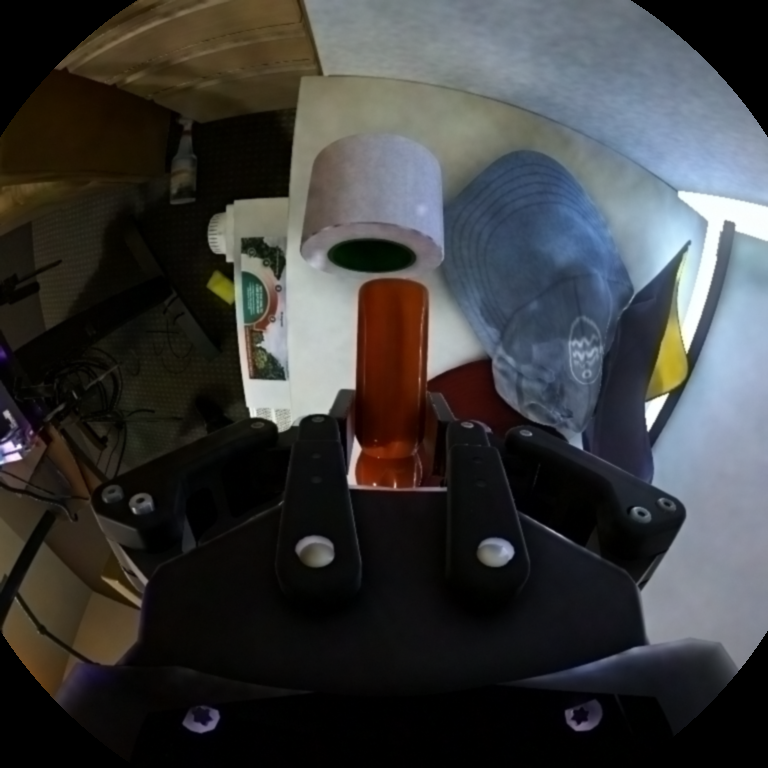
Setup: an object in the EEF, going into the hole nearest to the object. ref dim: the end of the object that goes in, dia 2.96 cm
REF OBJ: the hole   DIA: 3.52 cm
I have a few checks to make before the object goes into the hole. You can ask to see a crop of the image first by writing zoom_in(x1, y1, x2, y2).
zoom_in(190, 100, 630, 540)
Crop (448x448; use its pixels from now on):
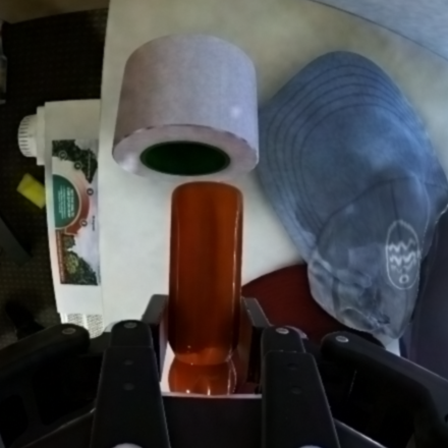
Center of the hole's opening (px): (185, 160)
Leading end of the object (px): (207, 187)
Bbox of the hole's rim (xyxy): [144, 143, 225, 174]
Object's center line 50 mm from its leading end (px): (204, 308)
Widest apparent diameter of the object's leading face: 66 px
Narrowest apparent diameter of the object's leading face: 14 px
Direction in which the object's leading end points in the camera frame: [0.03, -0.99, -0.10]
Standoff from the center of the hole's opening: 14 mm
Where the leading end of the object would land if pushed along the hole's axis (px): (208, 157)
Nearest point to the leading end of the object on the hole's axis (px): (183, 189)
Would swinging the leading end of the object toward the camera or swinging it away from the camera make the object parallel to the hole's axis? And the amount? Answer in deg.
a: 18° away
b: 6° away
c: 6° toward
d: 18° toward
b
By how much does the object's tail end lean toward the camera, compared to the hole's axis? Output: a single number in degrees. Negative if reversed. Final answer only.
-6
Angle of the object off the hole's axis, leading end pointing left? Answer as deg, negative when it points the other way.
1
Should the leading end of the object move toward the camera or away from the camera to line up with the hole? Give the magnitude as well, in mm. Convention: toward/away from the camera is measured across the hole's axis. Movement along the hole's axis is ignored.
Away, 4 mm
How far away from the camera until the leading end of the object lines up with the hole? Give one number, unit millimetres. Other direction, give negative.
4
